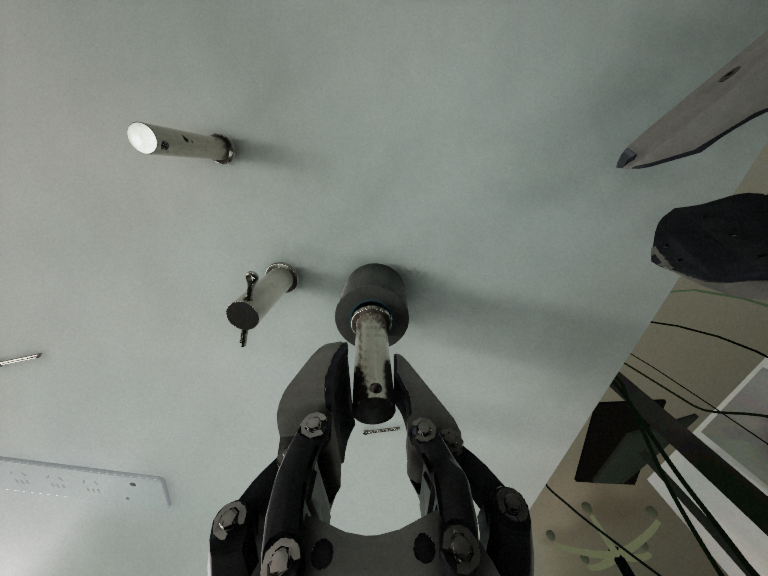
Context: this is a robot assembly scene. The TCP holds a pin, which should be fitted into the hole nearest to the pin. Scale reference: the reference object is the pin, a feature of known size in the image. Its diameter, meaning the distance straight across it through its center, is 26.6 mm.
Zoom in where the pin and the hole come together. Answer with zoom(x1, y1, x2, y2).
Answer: zoom(270, 290, 430, 450)
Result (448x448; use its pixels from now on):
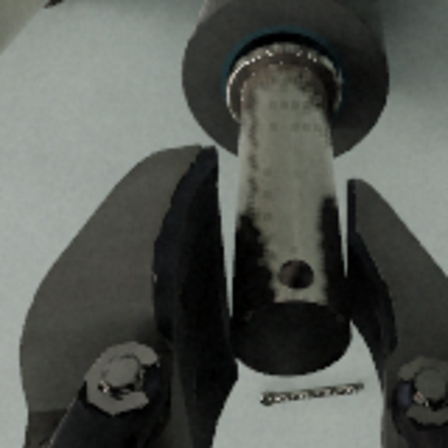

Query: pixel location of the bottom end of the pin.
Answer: (283, 89)

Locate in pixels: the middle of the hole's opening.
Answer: (284, 83)

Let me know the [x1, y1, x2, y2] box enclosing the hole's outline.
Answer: [228, 32, 342, 131]

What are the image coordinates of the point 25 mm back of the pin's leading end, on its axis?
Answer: (285, 164)

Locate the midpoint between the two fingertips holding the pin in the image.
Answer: (289, 185)

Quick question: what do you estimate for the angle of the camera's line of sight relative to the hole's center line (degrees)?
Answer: 30

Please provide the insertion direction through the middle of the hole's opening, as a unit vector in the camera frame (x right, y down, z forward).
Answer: [0.02, -0.40, 0.92]

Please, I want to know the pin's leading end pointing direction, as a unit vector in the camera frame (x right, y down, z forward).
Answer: [-0.06, -0.51, 0.86]

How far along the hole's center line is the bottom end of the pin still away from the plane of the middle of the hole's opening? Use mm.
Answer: 6 mm

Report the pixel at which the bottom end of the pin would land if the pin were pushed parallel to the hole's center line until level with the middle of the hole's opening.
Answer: (285, 77)

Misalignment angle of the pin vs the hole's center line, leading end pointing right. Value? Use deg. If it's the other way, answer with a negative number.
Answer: -5

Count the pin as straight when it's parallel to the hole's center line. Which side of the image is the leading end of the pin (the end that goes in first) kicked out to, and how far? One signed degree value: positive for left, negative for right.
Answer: 5°

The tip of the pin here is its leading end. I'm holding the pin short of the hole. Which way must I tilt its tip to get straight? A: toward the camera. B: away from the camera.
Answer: B

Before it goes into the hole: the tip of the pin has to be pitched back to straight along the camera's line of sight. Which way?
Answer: Away from the lens

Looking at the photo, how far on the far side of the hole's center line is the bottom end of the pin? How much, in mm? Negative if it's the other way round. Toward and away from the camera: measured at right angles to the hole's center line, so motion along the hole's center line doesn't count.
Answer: -2

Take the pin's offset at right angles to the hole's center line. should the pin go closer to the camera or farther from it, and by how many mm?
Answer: farther from the camera, 2 mm

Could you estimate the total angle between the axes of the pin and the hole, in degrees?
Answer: 9
